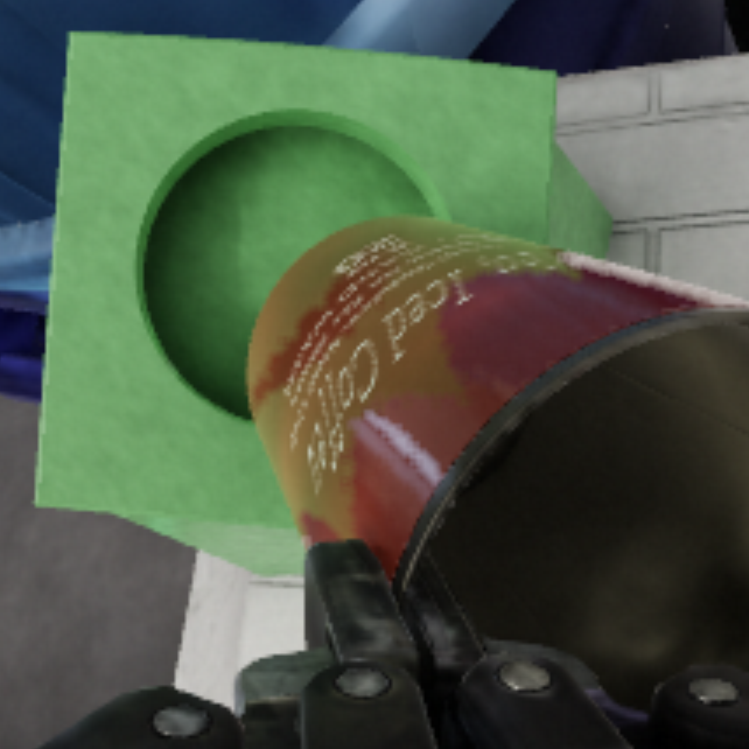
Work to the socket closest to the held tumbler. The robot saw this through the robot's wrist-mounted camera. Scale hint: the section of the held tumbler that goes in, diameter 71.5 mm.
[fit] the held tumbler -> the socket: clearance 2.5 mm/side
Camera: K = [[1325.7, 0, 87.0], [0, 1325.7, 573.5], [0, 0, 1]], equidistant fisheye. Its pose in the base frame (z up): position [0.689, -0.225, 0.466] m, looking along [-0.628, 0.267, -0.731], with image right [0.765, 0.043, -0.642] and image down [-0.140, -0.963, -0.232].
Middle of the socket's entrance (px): (298, 269)
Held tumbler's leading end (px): (397, 368)
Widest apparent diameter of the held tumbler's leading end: 306 px
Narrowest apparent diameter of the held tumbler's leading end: 286 px
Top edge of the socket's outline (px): (297, 109)
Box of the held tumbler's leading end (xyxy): [246, 214, 540, 513]
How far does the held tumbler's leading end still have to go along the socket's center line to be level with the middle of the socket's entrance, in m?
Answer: Hard to tell from nearly end-on: roughly 0.0060 to 0.0380 m. A look from the side would help.
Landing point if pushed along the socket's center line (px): (391, 368)
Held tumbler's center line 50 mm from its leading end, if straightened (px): (423, 368)
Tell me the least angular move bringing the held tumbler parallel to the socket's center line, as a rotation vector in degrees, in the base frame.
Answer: [-15, -10, 4]
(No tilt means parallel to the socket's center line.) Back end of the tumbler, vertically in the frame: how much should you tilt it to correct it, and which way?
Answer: 14.0°, up
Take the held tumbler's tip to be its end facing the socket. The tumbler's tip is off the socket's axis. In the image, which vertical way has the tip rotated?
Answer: Up
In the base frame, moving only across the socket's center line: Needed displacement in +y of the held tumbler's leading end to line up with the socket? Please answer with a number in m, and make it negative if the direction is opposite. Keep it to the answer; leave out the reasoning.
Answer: 0.0209
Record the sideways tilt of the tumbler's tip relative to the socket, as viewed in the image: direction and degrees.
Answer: Left, 11.4°
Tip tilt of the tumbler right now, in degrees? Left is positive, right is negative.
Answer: +11.4°
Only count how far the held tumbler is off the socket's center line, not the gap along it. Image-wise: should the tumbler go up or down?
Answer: Up
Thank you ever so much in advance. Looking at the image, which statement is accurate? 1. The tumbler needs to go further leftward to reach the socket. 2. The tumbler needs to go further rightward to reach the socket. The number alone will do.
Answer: 1
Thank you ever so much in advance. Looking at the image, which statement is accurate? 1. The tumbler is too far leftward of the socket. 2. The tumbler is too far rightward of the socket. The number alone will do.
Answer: 2
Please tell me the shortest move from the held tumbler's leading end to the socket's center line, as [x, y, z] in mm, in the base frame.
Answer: [-13.1, 20.9, 19.7]
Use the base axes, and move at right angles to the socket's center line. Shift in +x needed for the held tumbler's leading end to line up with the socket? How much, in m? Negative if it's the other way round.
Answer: -0.0131
